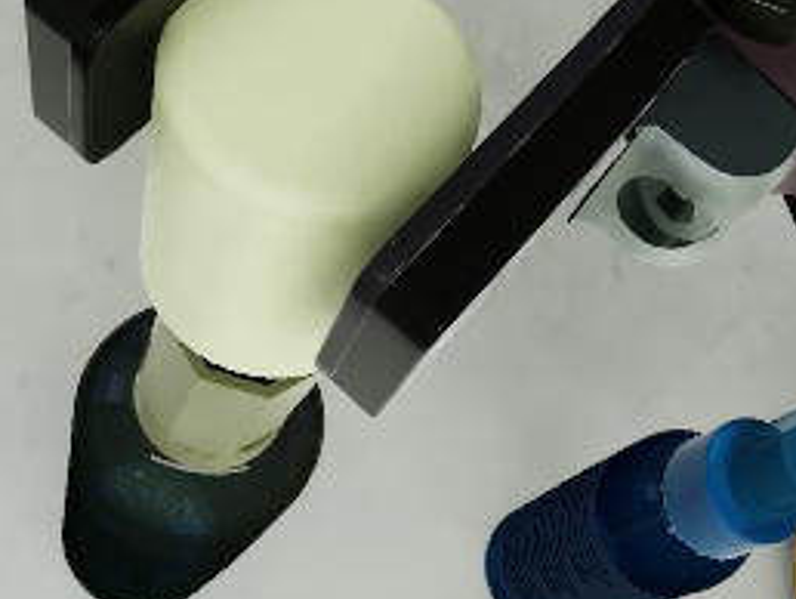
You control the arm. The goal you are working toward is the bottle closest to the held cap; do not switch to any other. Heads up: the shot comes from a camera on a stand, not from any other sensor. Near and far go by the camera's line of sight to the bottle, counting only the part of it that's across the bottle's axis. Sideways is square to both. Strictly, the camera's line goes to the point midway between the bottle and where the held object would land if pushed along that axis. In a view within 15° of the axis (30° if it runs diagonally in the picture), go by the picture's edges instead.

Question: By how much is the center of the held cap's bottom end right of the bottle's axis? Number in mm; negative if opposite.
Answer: -1
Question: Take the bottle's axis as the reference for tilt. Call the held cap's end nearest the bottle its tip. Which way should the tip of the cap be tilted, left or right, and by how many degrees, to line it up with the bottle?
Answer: Left, 4 degrees
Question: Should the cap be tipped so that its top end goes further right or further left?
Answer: right
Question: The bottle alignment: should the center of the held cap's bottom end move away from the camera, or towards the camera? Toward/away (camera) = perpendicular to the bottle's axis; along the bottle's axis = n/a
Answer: away
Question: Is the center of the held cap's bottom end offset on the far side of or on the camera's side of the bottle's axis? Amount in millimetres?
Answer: 2 mm to the camera's side
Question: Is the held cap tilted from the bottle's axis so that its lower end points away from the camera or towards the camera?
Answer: towards
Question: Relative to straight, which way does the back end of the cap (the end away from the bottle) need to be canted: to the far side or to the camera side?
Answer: Camera side
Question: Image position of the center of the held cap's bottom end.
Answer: (268, 263)
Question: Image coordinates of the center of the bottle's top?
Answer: (255, 306)
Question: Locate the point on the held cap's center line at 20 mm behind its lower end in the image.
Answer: (304, 164)
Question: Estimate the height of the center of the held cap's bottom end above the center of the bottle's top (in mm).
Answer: 18
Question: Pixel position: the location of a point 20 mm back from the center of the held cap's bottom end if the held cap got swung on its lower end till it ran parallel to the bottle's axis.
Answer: (312, 180)
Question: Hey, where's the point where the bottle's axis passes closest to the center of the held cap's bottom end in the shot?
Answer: (287, 249)
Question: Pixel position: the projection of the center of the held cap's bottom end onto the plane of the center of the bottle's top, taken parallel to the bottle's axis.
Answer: (237, 319)
